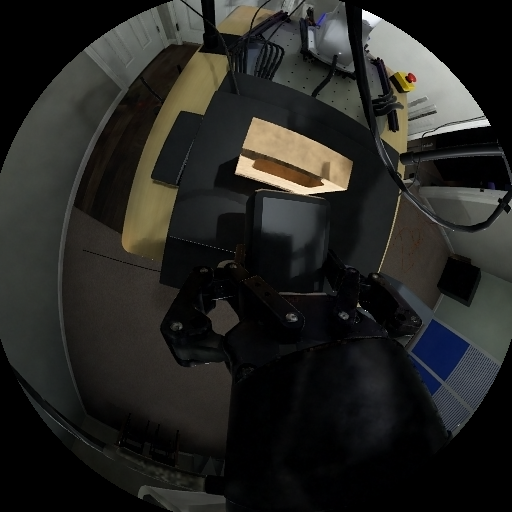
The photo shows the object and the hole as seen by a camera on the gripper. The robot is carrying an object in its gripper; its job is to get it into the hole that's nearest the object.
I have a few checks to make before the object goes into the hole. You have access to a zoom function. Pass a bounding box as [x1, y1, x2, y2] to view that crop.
[200, 130, 420, 350]
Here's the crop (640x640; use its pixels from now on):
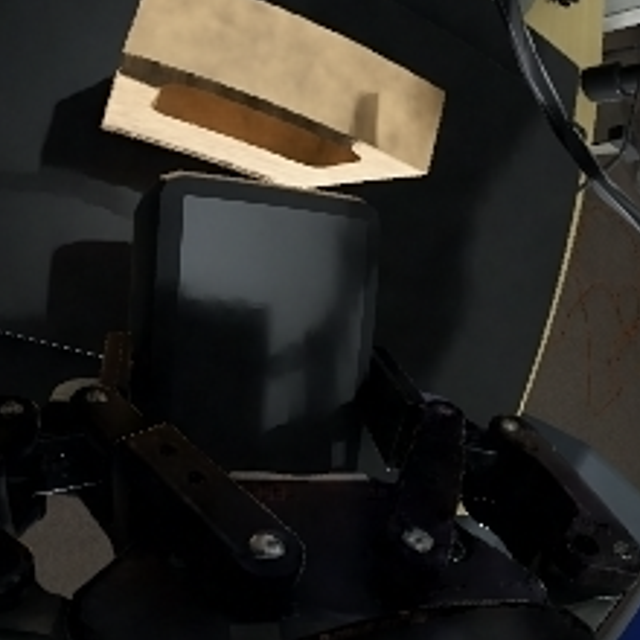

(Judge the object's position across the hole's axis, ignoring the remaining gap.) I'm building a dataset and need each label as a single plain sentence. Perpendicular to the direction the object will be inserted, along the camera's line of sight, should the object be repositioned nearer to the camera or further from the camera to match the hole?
It should be repositioned further from the camera.

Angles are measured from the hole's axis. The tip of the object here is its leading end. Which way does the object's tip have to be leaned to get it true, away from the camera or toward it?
Toward

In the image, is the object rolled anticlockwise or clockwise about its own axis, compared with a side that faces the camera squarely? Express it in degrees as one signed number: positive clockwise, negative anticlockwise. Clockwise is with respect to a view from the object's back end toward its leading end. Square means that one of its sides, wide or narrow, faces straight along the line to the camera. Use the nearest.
20

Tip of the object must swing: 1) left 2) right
2

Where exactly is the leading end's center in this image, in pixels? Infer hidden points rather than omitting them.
(256, 190)

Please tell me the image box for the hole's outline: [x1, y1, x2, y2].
[146, 78, 371, 170]

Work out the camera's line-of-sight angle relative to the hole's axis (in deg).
75 degrees

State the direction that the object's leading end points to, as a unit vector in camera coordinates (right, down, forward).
[0.06, -0.99, -0.14]

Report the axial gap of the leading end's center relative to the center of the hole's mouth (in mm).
25.7 mm

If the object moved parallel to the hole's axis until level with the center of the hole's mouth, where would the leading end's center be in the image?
(277, 117)

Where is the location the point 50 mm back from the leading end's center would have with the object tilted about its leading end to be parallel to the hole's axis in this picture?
(210, 341)
